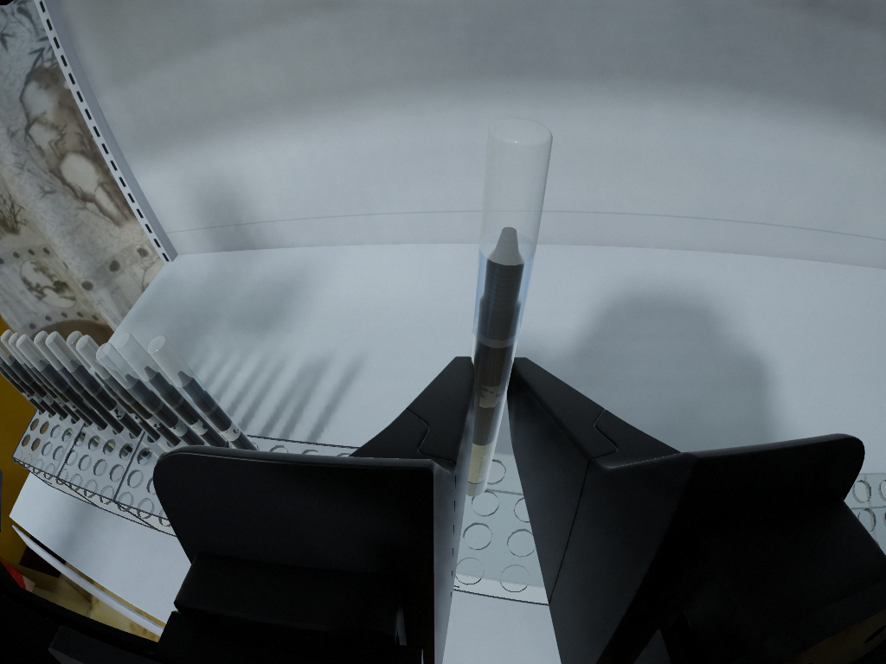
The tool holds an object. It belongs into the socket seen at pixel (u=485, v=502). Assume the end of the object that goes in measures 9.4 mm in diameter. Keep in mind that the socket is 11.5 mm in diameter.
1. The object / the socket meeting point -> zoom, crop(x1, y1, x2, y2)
crop(400, 410, 560, 570)
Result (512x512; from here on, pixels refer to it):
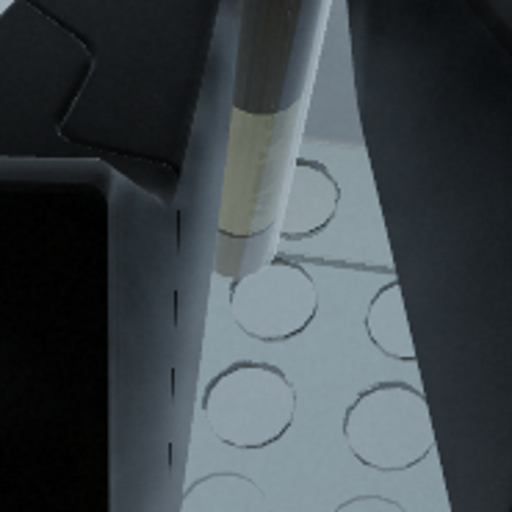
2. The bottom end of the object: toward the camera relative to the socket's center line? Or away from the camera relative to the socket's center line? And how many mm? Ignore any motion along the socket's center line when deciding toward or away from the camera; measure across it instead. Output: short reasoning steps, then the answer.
Bottom at [234, 244], socket at [272, 297]
Gap along the axis ≈ 32.2 mm
Pushed straight in, it lands at [262, 337]
Its miss has a component of 35.1 px toward the camera
Scale that way ≈ 6.8 px/mm
Offset = 35.1 / 6.8 = 5.2 mm
So: toward, 5.2 mm
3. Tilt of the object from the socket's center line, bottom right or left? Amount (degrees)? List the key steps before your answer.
Bottom at [234, 244]
30 mm back along its center line: [253, 128]
If it were straight, that would be at [199, 124]
The difference has a component of 51.1 px right
At about 10.32 px/mm, that's 51.1 / 10.32 = 5.0 mm
Its rear end leans asin(5.0 / 30) = 10° that way, so its bottom points left
So: left, 10 deg
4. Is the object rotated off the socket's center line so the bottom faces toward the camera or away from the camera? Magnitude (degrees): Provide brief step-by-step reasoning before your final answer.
Bottom at [234, 244]
30 mm back along its center line: [253, 128]
If it were straight, that would be at [199, 124]
The difference has a component of 16.3 px toward the camera
At about 8.95 px/mm, that's 16.3 / 8.95 = 1.8 mm
Its rear end leans asin(1.8 / 30) = 3° that way, so its bottom points away from the camera
So: away, 3 deg
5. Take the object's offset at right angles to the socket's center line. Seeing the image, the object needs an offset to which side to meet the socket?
The right
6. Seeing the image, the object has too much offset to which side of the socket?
The left
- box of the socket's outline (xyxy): [230, 258, 315, 337]
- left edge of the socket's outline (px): [230, 309]
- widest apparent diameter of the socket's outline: 87 px
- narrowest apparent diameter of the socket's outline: 78 px
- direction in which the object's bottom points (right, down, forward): [0.00, 0.66, 0.75]
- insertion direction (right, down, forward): [0.17, 0.67, 0.72]
